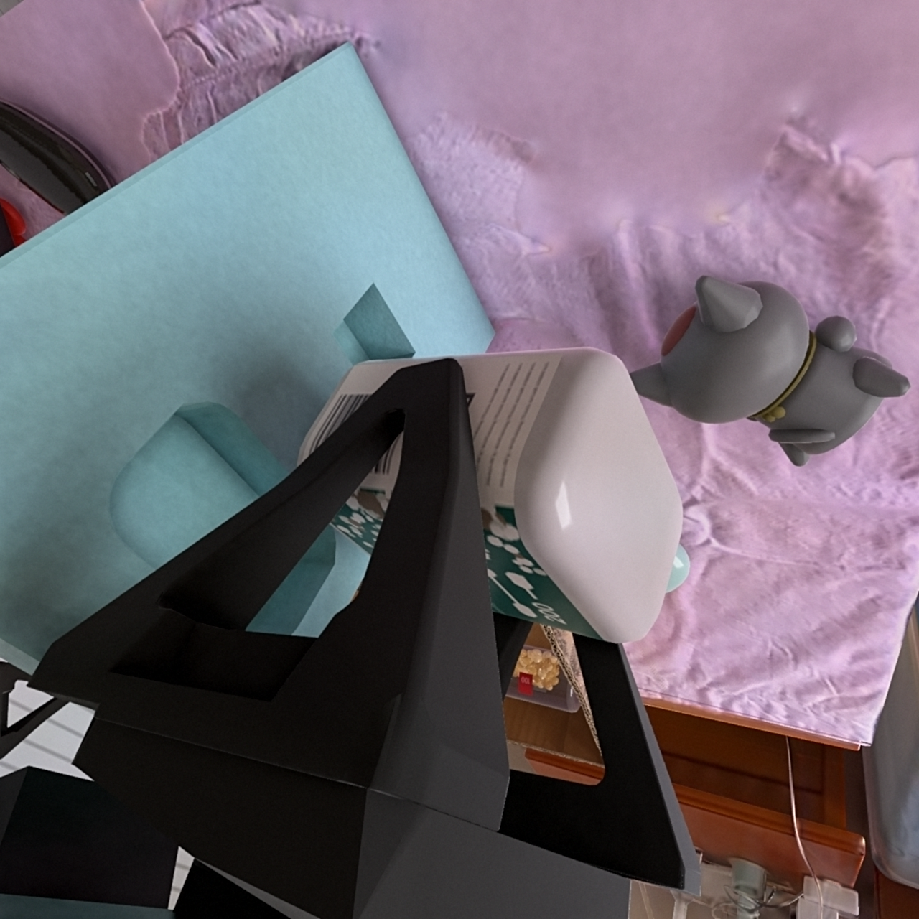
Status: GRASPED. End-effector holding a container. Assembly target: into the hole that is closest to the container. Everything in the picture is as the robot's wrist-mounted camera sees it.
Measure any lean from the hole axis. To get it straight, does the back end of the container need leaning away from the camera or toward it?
Away from the camera
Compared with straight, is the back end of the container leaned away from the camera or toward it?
Toward the camera
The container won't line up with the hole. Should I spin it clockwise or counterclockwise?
Spin it 9° clockwise.
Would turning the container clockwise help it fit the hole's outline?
Yes.
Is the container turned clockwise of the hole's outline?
No.
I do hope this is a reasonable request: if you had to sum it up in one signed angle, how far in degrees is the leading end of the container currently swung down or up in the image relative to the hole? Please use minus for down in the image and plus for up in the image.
+7°
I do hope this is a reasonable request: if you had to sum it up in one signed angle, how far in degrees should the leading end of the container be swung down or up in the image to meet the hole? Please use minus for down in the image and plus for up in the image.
-7°
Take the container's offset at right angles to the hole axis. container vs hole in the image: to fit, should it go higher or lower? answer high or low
low
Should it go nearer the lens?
Yes
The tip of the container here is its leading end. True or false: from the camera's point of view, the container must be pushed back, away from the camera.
False
